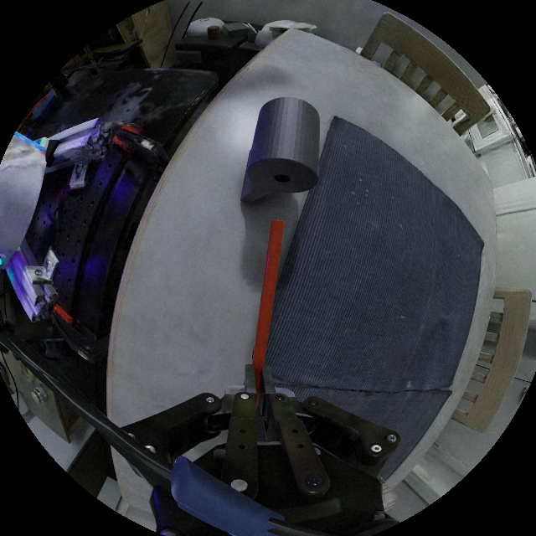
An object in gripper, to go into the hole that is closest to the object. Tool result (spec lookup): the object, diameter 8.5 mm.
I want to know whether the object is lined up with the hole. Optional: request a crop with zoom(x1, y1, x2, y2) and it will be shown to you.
zoom(230, 140, 360, 270)
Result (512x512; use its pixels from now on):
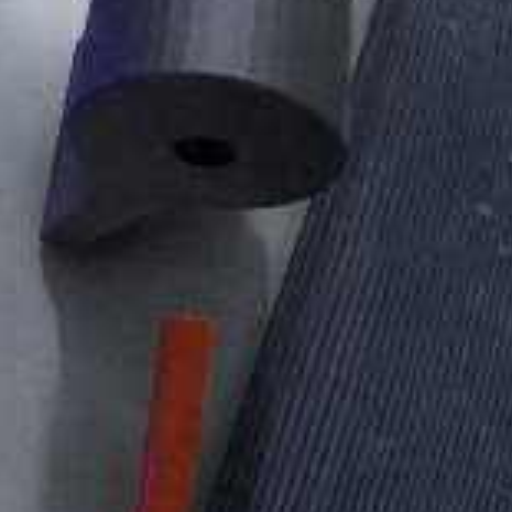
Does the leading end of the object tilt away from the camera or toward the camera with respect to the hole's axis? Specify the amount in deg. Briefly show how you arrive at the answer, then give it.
If it were straight, the object would be seen about 74° from end-on
It's seen about 83° from end-on
Its rear end leans 83 - 74 = 9° away from the camera, so its leading end points toward the camera
Final answer: toward, 9 deg
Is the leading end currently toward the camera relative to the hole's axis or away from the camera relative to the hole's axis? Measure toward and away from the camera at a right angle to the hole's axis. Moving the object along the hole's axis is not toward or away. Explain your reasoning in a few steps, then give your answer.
Leading end at (187, 318), hole at (204, 152)
Gap along the axis ≈ 31.4 mm
Pushed straight in, it lands at (208, 146)
Its miss has a component of 6.7 px toward the camera
Scale that way ≈ 2.68 px/mm
Offset = 6.7 / 2.68 = 2.5 mm
Final answer: toward
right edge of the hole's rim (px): (237, 156)
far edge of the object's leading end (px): (187, 321)
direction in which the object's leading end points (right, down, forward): [0.13, -0.98, -0.12]
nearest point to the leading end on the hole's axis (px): (184, 322)
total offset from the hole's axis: 2.5 mm
